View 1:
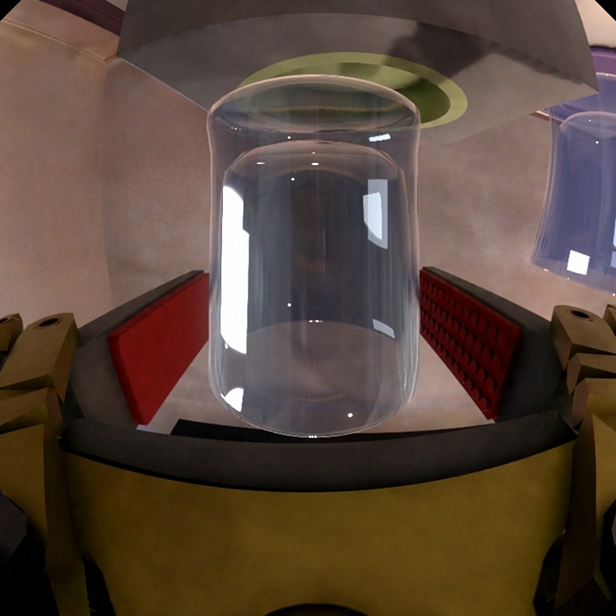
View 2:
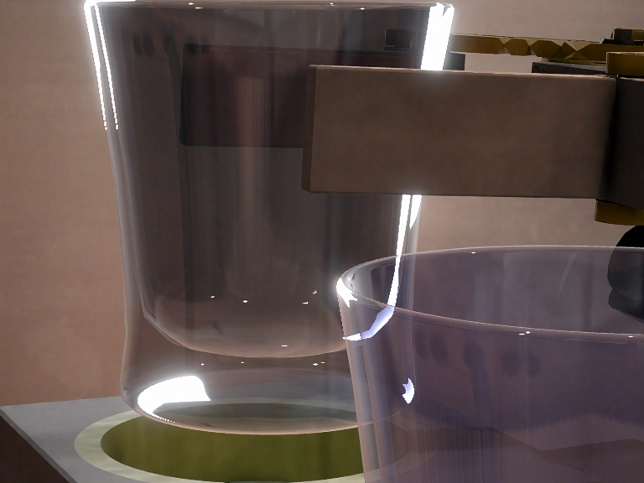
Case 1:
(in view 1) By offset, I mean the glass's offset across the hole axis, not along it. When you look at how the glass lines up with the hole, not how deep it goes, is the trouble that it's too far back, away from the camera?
No
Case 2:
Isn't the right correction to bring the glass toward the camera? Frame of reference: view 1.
No
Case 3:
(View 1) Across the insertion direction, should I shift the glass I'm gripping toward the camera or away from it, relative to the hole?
I should shift it away from the camera.
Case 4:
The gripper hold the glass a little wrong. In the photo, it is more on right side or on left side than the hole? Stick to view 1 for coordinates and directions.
Left side
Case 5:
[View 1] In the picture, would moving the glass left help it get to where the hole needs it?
No
